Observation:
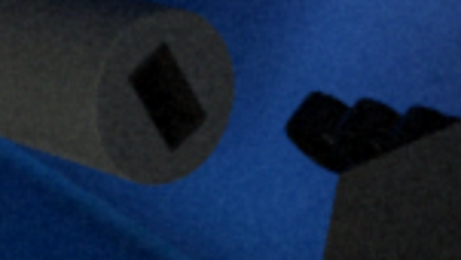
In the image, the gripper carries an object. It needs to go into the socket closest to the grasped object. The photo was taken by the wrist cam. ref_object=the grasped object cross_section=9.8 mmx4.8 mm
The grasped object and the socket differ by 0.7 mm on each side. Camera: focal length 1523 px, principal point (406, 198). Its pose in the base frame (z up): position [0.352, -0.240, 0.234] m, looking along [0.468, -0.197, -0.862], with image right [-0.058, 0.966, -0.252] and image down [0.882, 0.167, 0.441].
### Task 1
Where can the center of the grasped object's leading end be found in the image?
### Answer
(304, 129)
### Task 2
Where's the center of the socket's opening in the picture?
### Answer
(168, 98)
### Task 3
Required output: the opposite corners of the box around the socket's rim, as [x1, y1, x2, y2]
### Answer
[132, 48, 202, 146]
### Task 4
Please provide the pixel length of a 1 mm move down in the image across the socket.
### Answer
7.9
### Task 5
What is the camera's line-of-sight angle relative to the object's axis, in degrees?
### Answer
37
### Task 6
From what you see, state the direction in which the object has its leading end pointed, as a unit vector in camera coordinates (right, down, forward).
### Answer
[-0.65, -0.13, 0.75]
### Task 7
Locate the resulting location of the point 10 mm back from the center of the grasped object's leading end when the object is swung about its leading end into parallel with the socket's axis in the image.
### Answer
(365, 146)
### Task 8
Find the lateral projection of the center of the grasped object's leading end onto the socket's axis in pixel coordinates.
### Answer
(278, 128)
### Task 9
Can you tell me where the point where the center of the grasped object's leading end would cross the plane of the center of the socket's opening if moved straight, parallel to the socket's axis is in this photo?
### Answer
(194, 99)
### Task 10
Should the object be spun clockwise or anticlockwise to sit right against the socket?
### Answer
clockwise
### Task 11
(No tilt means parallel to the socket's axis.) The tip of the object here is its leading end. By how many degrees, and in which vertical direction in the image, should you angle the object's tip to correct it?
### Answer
4° up
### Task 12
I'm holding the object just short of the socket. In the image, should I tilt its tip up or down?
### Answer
Up
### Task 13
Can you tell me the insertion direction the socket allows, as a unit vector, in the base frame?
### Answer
[0.14, -0.88, -0.45]
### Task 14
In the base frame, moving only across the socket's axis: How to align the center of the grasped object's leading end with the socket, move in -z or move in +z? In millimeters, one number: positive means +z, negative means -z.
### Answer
3.6
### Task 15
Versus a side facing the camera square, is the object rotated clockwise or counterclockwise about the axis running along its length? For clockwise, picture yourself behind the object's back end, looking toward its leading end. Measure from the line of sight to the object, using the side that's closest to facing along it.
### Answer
clockwise
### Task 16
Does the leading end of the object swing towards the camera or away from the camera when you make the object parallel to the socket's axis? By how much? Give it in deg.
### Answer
9° towards
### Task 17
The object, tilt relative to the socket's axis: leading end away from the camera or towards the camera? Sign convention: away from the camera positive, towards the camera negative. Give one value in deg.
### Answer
9
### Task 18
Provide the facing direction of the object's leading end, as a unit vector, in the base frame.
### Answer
[0.27, -0.80, -0.54]
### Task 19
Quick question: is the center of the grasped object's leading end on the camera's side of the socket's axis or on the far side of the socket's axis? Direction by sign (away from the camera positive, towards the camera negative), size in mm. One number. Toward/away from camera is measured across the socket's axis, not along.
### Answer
4.4
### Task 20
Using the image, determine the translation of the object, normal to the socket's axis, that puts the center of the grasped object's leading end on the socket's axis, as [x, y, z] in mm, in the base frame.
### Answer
[-1.4, -2.1, 3.6]
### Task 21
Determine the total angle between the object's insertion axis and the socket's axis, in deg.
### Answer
10
